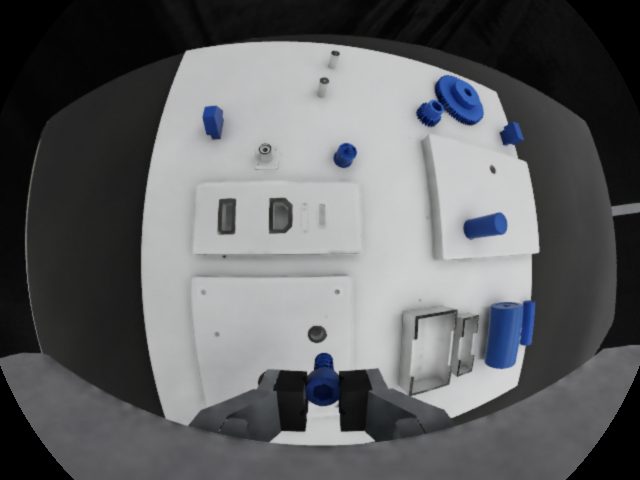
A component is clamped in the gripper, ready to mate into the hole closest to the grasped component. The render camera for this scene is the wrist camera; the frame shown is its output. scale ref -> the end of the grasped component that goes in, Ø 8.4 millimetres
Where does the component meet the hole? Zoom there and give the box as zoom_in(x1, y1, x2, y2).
zoom_in(260, 290, 380, 410)
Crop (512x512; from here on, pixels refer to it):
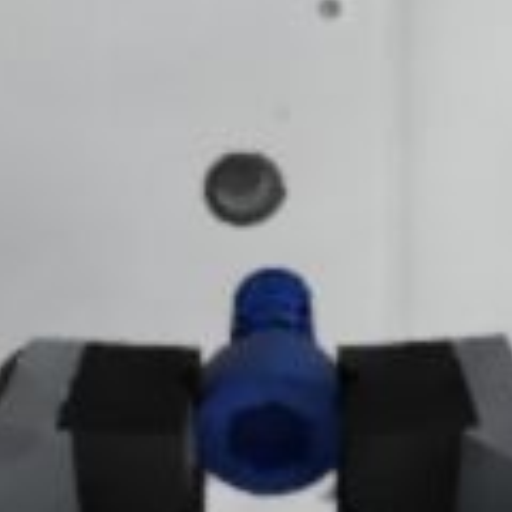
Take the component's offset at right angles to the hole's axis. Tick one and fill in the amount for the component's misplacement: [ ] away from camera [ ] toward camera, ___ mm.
Toward camera, 4.7 mm
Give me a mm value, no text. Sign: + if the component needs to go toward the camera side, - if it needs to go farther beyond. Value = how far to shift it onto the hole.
-4.7
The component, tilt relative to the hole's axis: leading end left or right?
right
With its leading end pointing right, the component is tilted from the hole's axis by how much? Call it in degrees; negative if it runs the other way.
9
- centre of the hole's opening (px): [244, 189]
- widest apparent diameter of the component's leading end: 78 px
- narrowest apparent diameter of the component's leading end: 68 px
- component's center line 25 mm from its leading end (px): [269, 415]
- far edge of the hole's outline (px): [253, 213]
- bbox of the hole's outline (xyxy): [216, 163, 271, 215]
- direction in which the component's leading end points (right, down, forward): [0.03, 0.08, 1.00]
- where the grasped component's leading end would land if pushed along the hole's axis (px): [225, 166]
